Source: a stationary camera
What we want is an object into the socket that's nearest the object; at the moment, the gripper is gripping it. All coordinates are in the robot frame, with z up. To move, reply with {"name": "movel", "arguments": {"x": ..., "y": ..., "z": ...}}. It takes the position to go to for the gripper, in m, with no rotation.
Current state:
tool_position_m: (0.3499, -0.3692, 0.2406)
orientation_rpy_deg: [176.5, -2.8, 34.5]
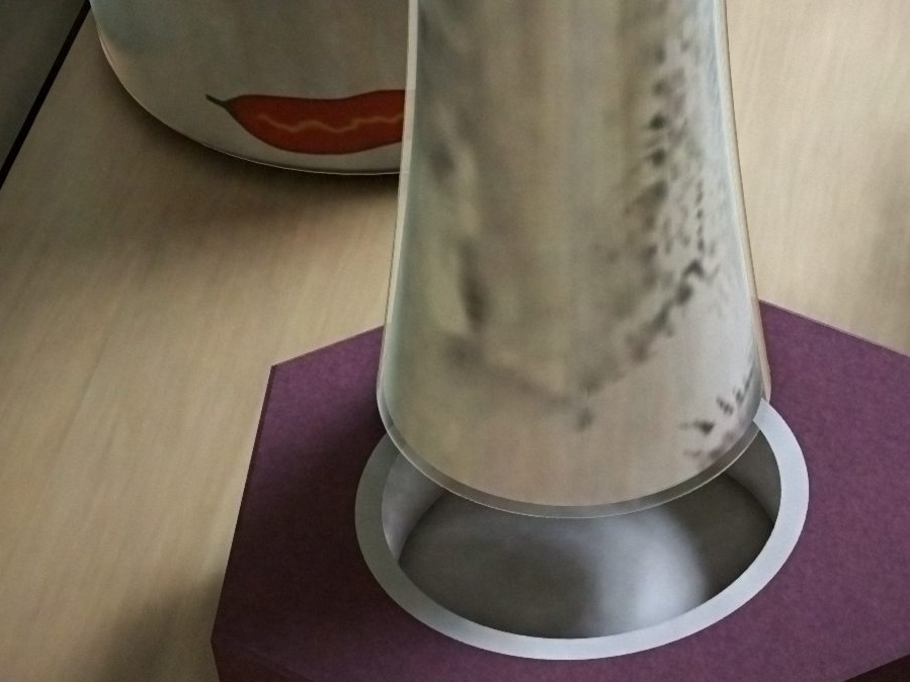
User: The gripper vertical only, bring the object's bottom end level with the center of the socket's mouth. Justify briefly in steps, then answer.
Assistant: Now at (0.3499, -0.3692, 0.2406)
Move by (0.0000, 0.0000, -0.0110)
x: 0.3499 + 0.0000 = 0.3499
y: -0.3692 + 0.0000 = -0.3692
z: 0.2406 - 0.0110 = 0.2296
=> {"name": "movel", "arguments": {"x": 0.3499, "y": -0.3692, "z": 0.2296}}
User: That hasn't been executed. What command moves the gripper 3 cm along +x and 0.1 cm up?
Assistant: {"name": "movel", "arguments": {"x": 0.3799, "y": -0.3692, "z": 0.2416}}
